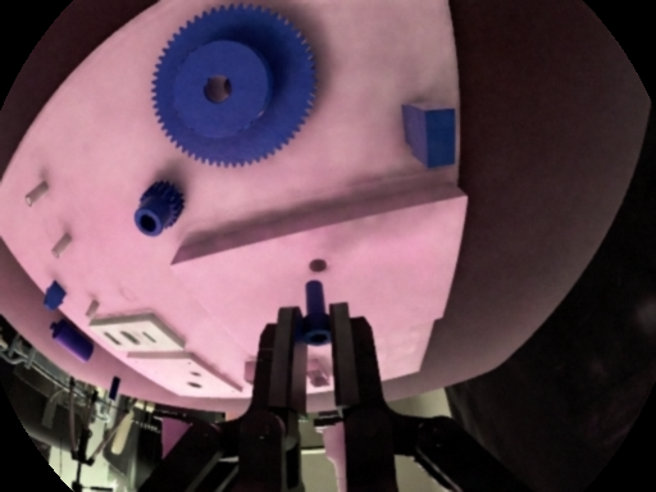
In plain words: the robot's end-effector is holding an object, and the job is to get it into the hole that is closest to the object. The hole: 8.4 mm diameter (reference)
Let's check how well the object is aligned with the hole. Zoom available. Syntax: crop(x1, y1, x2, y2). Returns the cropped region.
crop(250, 220, 380, 350)
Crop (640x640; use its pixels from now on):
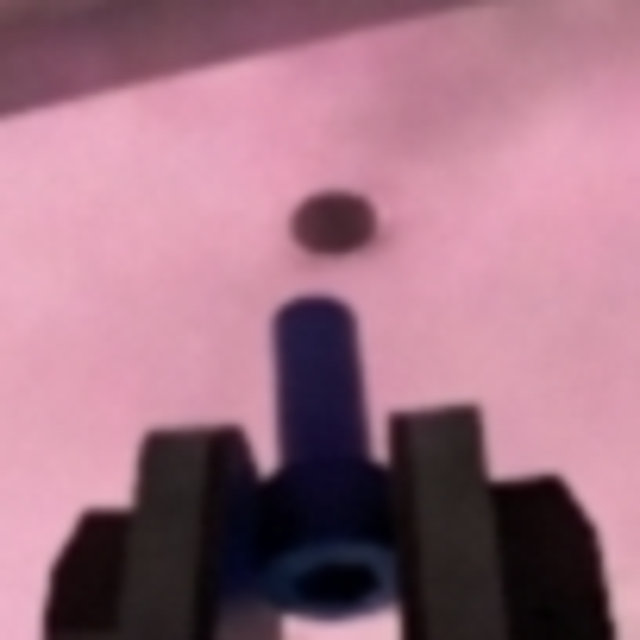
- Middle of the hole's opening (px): (335, 225)
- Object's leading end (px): (314, 321)
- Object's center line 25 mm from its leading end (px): (335, 565)
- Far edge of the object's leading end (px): (317, 350)
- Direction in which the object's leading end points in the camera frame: [-0.10, -0.62, 0.78]
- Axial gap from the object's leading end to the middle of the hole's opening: 12 mm
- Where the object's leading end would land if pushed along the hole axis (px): (306, 225)
